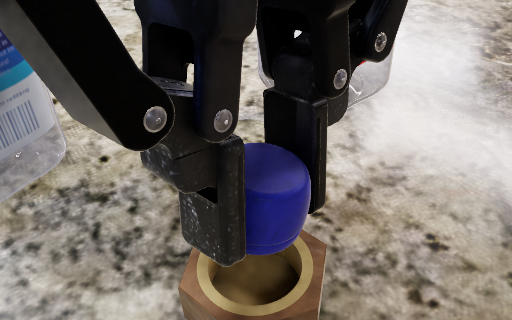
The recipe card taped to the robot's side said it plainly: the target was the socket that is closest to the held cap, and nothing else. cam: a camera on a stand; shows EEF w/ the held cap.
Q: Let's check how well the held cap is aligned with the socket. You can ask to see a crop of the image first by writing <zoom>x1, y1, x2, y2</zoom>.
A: <zoom>100, 110, 310, 320</zoom>
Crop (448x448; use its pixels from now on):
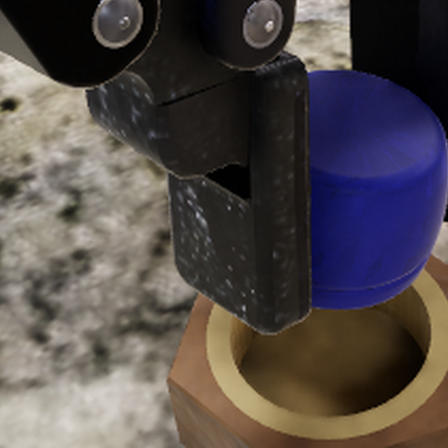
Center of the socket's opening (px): [330, 329]
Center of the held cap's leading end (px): [326, 238]
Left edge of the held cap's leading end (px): [224, 232]
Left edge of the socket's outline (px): [229, 335]
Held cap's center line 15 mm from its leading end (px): [340, 161]
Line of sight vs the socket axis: 37°
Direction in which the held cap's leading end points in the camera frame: [-0.13, 0.79, 0.60]
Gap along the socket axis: 24.0 mm
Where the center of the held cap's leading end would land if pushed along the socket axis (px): [331, 338]
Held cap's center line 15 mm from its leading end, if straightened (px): [322, 166]
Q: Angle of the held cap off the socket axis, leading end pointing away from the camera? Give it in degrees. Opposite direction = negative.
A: -4
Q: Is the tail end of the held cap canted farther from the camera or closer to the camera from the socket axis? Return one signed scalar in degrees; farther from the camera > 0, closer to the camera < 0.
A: 4
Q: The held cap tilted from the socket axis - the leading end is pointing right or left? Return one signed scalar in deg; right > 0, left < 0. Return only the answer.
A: -10
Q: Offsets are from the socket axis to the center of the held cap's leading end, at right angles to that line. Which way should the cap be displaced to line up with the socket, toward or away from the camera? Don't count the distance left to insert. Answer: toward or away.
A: away
